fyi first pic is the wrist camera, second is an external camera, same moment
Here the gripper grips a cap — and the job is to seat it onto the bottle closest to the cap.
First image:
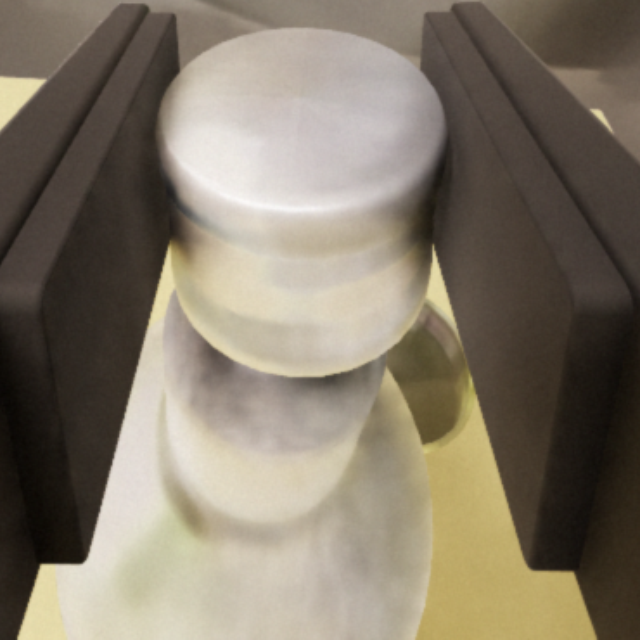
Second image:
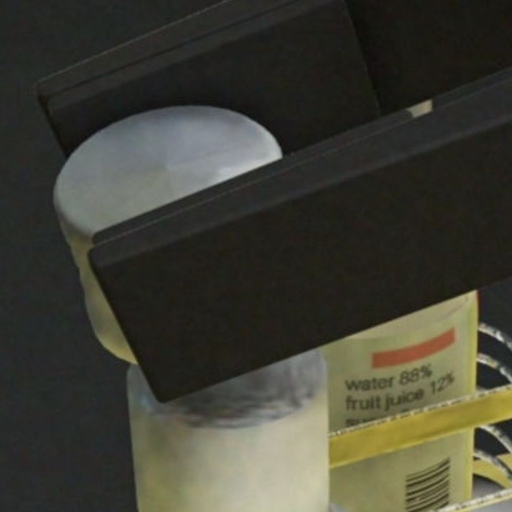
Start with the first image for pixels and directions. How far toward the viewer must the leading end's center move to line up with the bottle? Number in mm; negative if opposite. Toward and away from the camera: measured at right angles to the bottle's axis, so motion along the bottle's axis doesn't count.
3.0
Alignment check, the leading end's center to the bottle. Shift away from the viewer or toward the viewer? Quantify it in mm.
Toward, 3.0 mm
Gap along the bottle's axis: 11.0 mm
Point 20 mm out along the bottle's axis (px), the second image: (221, 246)
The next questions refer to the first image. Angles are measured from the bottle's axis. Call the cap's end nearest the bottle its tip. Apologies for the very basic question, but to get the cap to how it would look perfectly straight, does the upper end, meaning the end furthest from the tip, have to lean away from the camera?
No
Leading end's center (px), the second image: (200, 302)
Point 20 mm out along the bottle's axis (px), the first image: (292, 231)
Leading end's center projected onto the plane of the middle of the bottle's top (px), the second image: (204, 370)
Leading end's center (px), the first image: (300, 255)
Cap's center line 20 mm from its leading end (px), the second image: (170, 182)
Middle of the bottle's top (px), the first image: (276, 325)
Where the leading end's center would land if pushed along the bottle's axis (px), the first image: (291, 303)
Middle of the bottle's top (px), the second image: (227, 373)
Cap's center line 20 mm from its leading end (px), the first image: (300, 116)
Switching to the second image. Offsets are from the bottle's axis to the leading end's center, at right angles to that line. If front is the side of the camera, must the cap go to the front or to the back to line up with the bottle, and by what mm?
To the front, 1.2 mm.
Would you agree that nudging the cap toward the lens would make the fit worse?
No
